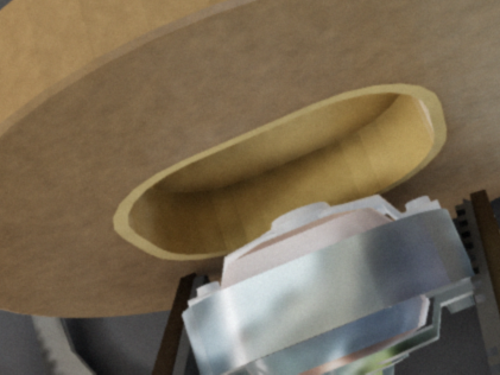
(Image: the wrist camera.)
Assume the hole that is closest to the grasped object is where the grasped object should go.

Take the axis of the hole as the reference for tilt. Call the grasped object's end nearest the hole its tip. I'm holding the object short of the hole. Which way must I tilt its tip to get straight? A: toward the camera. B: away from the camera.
B
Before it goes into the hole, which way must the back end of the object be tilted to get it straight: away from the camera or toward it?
The back end must be tilted 10° toward the camera.
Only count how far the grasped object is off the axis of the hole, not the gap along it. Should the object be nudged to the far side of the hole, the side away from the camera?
No
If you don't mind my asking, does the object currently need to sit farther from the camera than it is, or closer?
closer
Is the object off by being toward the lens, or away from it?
Away from the lens, 16 mm.
